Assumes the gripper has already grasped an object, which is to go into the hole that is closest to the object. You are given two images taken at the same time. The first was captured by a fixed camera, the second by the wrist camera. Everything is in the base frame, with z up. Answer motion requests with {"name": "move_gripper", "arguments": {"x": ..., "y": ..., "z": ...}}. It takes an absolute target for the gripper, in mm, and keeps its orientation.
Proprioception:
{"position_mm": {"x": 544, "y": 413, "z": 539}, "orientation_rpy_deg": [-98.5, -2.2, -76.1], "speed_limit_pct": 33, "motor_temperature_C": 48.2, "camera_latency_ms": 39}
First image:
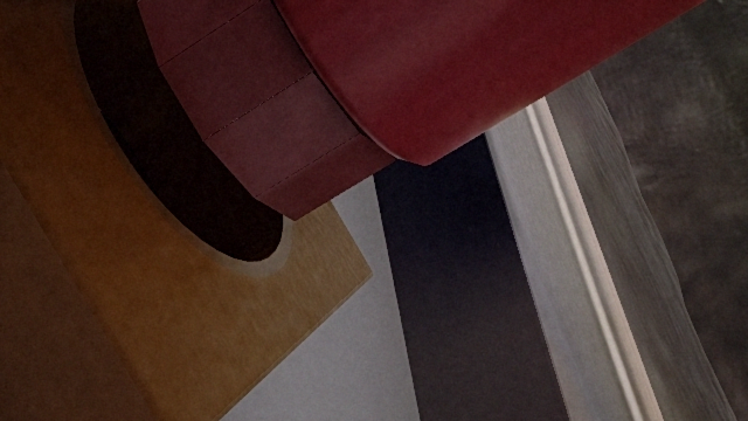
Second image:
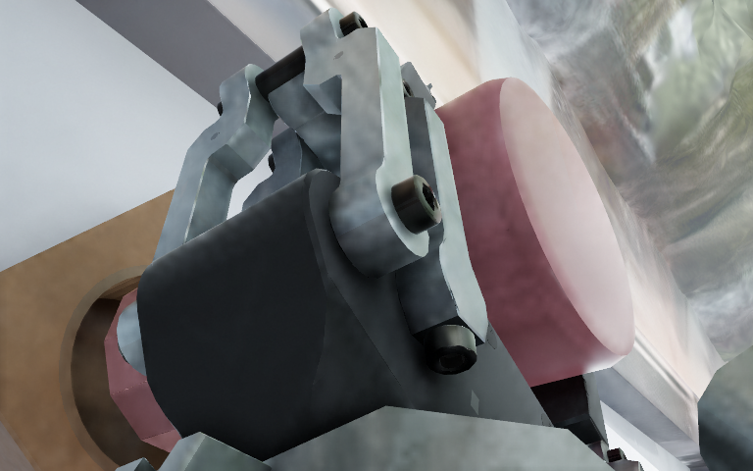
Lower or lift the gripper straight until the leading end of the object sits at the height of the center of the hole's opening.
{"name": "move_gripper", "arguments": {"x": 544, "y": 413, "z": 528}}

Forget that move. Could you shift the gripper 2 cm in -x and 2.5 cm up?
{"name": "move_gripper", "arguments": {"x": 524, "y": 413, "z": 564}}
